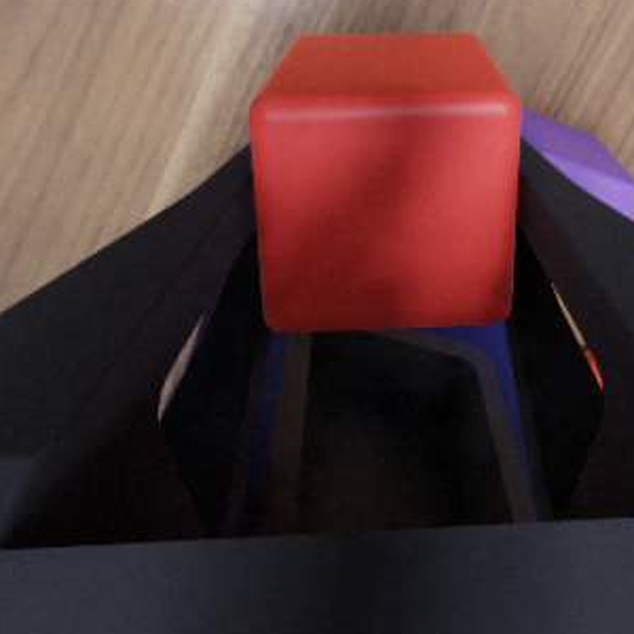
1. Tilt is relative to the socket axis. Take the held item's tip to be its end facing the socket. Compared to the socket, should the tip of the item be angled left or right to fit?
Left.
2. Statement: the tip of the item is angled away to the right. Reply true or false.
true
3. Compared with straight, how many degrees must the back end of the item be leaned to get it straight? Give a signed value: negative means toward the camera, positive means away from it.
+9°
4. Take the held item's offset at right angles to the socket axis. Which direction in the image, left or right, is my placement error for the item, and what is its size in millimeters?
Left, 19.3 mm
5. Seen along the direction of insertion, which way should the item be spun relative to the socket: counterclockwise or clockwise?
It should be spun counterclockwise.
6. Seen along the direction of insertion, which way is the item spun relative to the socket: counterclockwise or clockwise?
It's spun clockwise.
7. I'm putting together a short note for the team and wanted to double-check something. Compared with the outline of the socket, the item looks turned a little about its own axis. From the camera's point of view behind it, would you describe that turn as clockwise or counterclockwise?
Clockwise
